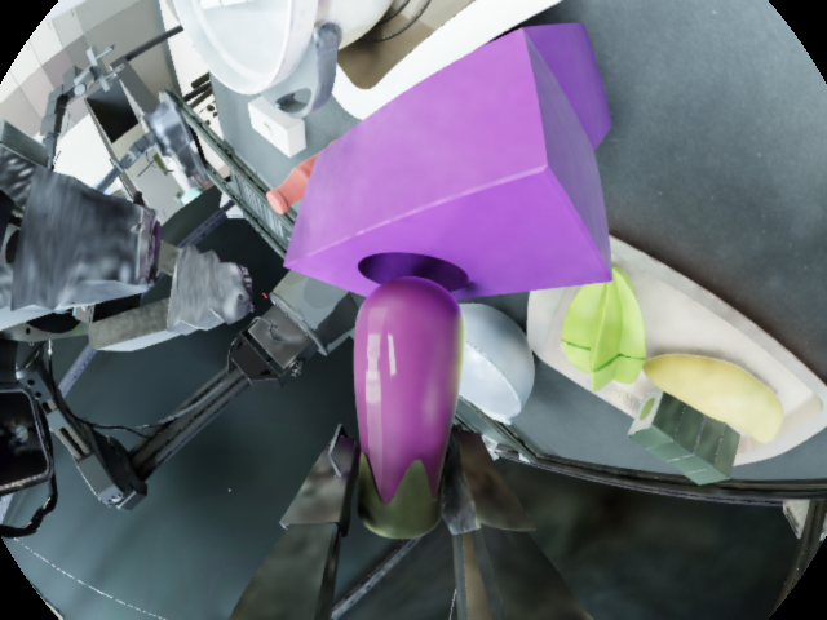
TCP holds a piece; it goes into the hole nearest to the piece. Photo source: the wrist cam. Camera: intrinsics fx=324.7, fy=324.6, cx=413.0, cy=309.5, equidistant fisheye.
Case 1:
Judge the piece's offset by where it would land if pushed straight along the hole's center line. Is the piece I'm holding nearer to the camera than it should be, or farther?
It's nearer than it should be.

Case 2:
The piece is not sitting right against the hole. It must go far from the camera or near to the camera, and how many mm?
Far from the camera, by 4 mm.

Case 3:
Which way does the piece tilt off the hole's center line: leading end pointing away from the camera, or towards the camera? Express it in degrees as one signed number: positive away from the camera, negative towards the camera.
0
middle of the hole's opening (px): (412,275)
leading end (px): (413,279)
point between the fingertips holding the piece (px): (402,436)
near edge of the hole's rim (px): (415,253)
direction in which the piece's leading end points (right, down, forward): [0.06, -0.97, 0.24]
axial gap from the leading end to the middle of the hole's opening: 3 mm
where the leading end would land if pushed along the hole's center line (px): (414,271)
